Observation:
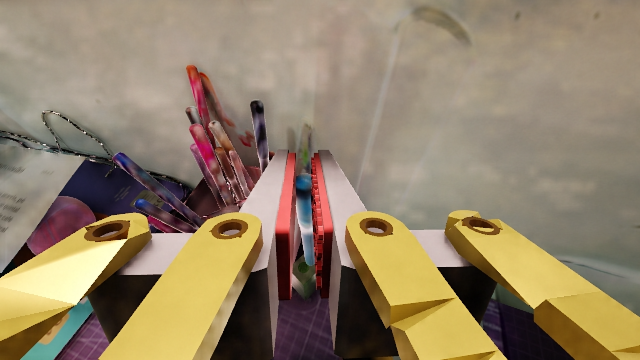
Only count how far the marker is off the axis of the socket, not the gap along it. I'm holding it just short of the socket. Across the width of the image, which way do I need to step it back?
To the left.
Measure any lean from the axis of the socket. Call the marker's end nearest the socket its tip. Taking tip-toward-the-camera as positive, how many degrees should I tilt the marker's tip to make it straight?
5 degrees
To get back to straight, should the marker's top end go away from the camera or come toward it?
Away
